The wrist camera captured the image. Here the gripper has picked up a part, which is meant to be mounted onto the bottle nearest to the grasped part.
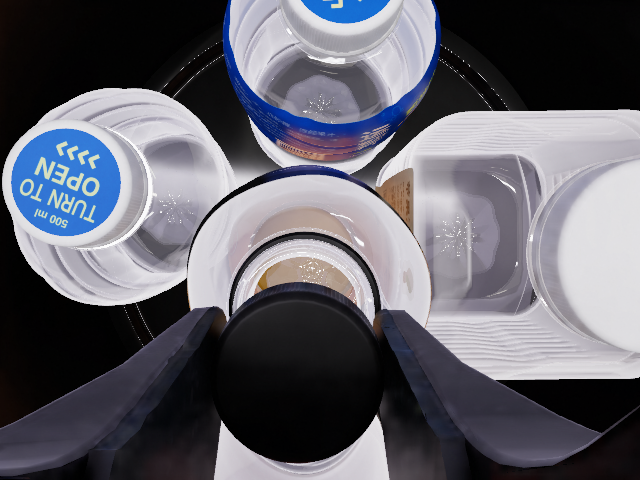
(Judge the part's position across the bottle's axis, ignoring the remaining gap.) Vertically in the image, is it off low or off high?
Low
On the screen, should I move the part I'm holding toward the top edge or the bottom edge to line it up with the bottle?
top
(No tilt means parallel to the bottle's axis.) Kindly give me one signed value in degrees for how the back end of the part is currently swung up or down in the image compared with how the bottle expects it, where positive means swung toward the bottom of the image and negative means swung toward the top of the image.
+3°
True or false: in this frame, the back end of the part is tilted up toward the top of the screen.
False
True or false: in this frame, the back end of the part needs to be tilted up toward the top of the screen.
True
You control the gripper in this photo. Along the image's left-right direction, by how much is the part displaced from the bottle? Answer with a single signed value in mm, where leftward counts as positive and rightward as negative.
+0.6 mm
